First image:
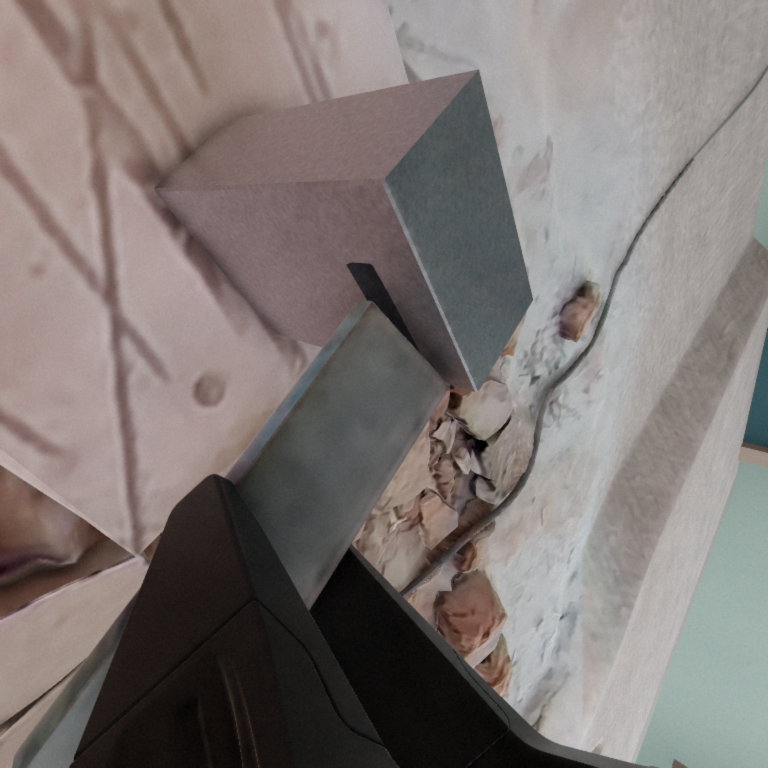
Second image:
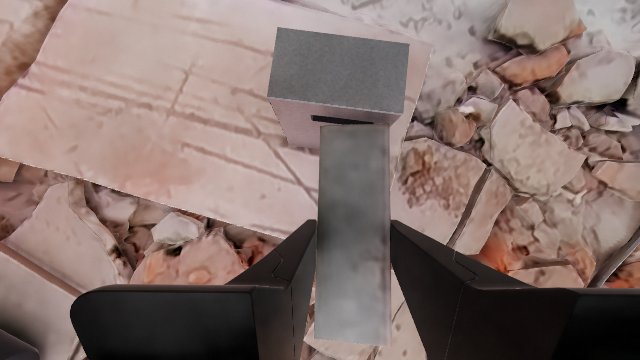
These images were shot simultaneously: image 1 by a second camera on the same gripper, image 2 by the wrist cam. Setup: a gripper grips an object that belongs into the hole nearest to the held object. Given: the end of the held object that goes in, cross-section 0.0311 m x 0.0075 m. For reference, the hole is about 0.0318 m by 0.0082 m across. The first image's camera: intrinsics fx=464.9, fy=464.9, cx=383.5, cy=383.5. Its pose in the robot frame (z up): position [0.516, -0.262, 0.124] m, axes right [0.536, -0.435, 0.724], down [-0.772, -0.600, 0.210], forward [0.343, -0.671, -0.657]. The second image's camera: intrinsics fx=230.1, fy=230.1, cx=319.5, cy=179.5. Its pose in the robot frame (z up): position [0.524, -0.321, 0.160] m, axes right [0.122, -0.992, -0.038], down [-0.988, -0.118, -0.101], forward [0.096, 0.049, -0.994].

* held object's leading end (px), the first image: (406, 344)
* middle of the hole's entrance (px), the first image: (388, 317)
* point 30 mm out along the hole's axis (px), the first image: (309, 424)
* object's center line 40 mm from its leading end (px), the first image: (301, 498)
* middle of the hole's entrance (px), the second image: (343, 121)
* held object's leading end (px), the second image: (354, 125)
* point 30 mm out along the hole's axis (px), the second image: (336, 183)
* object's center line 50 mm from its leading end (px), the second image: (353, 234)
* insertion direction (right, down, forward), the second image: [0.12, -0.99, 0.10]
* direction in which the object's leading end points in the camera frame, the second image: [0.01, -1.00, 0.00]
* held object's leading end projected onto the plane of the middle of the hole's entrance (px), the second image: (355, 119)
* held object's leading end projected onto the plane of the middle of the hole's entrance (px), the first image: (413, 335)
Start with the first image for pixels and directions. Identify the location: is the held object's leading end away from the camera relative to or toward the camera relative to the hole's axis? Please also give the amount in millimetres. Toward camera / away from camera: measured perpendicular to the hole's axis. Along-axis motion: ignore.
away, 0.1 mm
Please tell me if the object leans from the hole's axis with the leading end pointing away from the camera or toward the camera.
toward
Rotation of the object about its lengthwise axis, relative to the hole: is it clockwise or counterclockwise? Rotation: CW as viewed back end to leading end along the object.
counterclockwise
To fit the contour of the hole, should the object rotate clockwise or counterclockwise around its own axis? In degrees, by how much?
clockwise, 11°
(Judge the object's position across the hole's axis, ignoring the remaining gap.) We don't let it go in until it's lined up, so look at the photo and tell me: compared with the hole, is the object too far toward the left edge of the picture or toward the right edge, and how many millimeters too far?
Toward the right edge, 6.8 mm
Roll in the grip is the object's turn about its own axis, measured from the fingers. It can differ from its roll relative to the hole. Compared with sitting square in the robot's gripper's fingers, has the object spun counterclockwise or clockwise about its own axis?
counterclockwise
